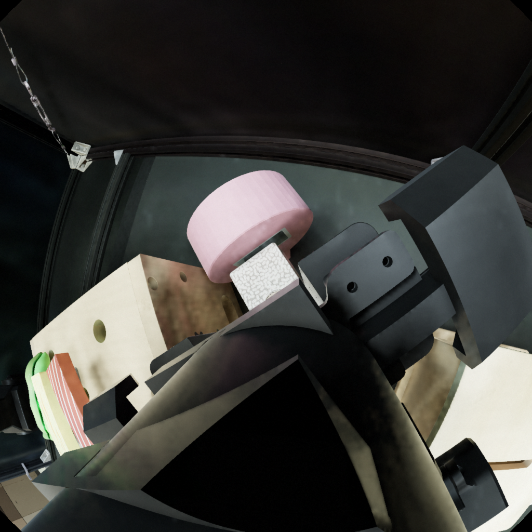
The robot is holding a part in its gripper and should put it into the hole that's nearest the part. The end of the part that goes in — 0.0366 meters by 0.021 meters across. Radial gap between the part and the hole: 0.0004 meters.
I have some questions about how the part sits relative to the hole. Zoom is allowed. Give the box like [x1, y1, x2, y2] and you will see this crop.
[170, 150, 320, 300]
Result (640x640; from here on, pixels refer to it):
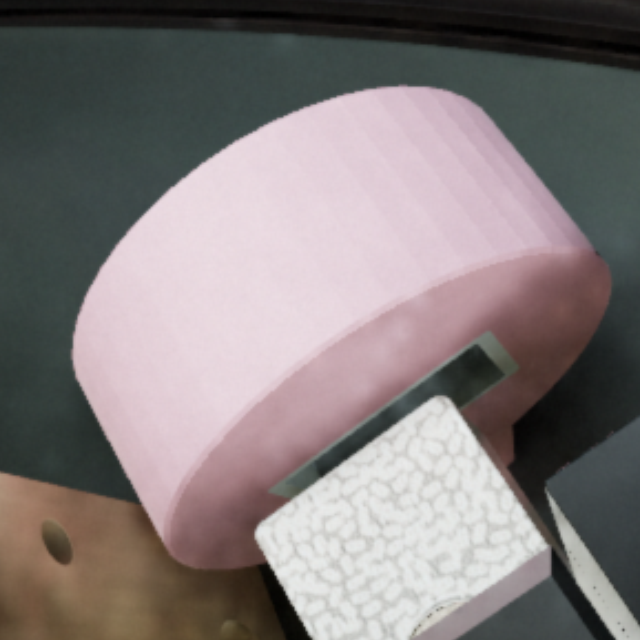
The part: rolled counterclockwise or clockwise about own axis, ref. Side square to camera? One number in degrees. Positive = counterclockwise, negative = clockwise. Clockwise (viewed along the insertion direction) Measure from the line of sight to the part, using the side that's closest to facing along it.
10
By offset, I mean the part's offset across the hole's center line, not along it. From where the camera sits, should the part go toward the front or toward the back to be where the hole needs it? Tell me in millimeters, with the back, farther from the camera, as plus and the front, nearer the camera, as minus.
+4 mm
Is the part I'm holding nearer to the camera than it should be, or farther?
It's nearer than it should be.
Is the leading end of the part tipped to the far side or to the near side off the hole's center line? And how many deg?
far side, 5 degrees
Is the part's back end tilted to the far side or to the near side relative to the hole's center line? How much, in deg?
near side, 5 degrees
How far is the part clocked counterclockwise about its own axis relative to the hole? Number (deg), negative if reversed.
-1
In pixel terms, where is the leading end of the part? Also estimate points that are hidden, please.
[368, 475]
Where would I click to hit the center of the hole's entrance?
[399, 426]
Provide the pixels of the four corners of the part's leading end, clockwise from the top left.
[250, 527], [443, 388], [478, 427], [304, 550]
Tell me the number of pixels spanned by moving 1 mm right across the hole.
6.1
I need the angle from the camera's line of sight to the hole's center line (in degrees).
71 degrees
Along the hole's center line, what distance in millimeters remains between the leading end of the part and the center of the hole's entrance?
5 mm
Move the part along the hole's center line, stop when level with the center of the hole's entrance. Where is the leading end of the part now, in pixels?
[351, 447]
